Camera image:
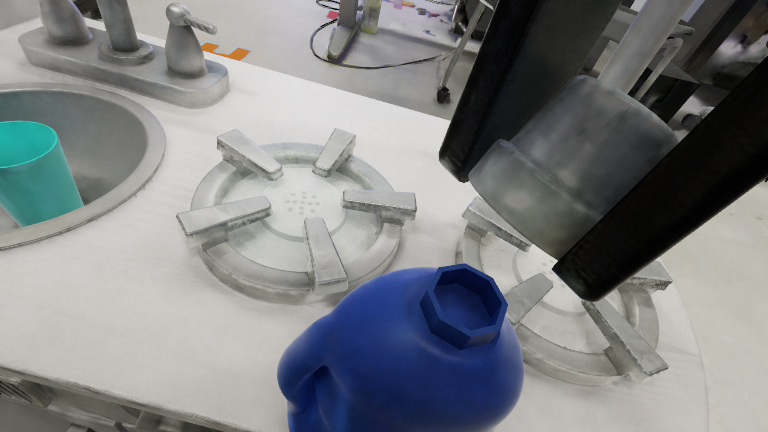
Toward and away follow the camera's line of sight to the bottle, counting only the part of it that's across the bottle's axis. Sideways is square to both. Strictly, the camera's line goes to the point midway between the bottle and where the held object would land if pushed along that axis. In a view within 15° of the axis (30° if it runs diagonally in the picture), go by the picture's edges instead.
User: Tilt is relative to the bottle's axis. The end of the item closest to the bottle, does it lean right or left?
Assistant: It leans left.

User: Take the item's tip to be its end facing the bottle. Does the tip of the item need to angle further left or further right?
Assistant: Further right

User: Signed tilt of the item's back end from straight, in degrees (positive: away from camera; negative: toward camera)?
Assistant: +26°

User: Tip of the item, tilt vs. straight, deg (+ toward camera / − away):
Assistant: 26°

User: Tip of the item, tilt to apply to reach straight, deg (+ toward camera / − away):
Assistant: -26°
